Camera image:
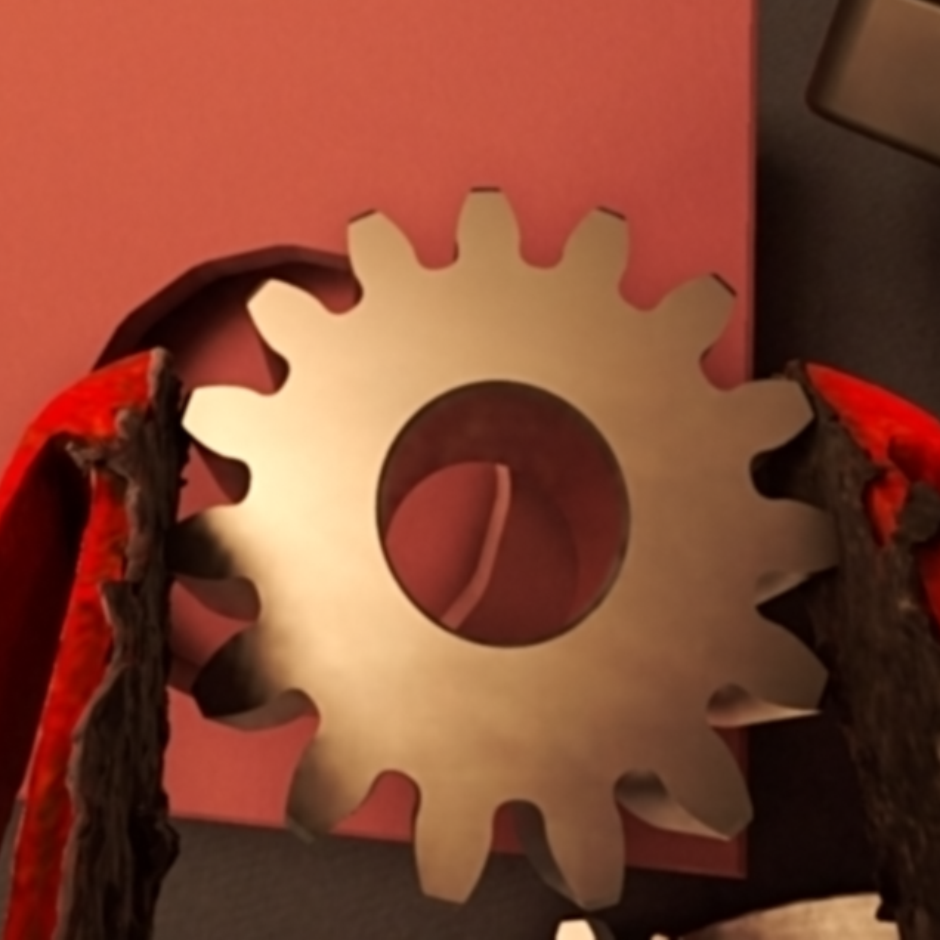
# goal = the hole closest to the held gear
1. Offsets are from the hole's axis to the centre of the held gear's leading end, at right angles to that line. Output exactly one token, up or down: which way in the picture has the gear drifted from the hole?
down
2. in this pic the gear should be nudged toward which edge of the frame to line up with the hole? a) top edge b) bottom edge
a
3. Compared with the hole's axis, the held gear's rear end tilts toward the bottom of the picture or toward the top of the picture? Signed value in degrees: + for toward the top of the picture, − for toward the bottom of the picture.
12.1
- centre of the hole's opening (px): [284, 471]
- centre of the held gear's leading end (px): [480, 563]
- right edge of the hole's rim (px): [509, 471]
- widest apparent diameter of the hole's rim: 473 px
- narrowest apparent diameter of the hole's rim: 443 px
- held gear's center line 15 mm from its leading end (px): [492, 534]
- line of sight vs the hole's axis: 4.3°
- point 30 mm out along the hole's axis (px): [257, 482]
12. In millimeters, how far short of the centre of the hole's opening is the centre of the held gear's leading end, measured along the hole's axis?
Can't tell exactly when looking along the axis: probably 20 to 36 mm. A side view would help.
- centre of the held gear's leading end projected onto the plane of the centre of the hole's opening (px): [462, 537]
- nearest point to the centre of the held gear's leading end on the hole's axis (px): [259, 481]
